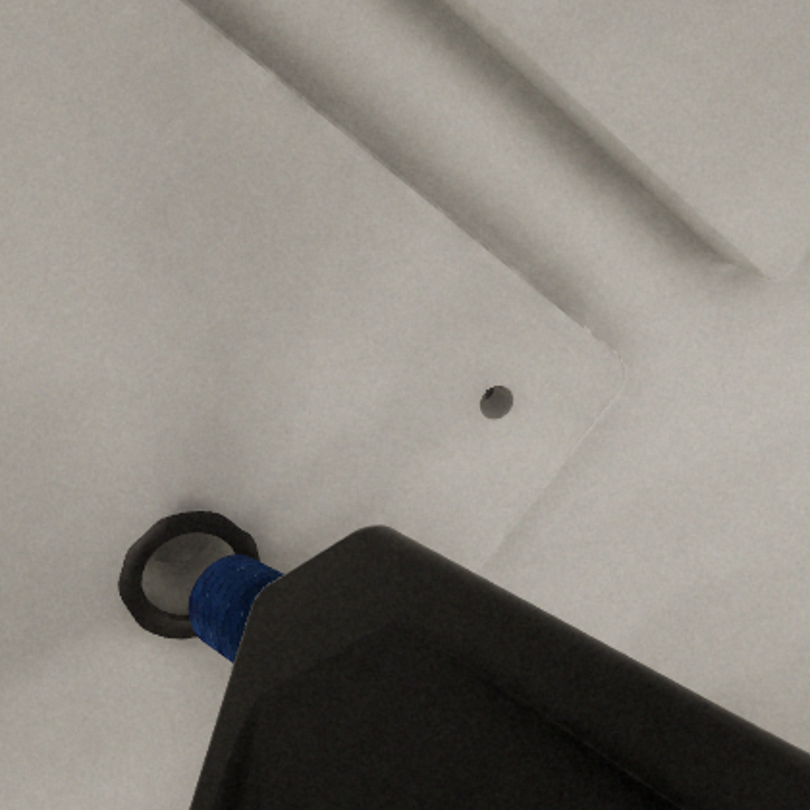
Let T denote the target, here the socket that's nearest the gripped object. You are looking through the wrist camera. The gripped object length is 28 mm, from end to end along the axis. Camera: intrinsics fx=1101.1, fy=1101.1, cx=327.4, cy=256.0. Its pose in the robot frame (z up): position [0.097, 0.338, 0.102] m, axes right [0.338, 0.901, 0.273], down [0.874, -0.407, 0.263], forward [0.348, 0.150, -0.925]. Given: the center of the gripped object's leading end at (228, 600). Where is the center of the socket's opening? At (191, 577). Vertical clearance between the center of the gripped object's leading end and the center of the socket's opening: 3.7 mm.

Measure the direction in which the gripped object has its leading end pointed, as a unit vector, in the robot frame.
[0.17, -0.34, -0.92]
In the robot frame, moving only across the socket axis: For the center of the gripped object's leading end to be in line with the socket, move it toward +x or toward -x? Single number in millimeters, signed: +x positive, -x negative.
-1.5
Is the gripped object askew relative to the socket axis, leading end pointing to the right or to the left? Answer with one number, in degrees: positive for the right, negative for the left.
-18.4
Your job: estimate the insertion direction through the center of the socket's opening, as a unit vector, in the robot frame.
[0.00, 0.00, -1.00]
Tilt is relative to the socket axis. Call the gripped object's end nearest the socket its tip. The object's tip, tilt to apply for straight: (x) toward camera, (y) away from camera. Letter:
x
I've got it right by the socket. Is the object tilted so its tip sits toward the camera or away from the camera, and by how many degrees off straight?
Tip away from the camera, 13.0°
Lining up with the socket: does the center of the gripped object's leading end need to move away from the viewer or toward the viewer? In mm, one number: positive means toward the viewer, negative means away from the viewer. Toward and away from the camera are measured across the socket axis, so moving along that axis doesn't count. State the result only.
1.2
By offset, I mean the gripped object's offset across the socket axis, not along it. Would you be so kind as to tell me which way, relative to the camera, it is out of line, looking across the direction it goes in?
Away from the camera
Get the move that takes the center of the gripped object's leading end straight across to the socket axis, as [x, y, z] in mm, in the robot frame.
[-1.5, -2.3, 0.0]
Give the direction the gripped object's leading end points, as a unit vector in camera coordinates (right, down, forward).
[-0.50, 0.05, 0.87]
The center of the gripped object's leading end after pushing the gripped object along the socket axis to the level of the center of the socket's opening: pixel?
(221, 577)
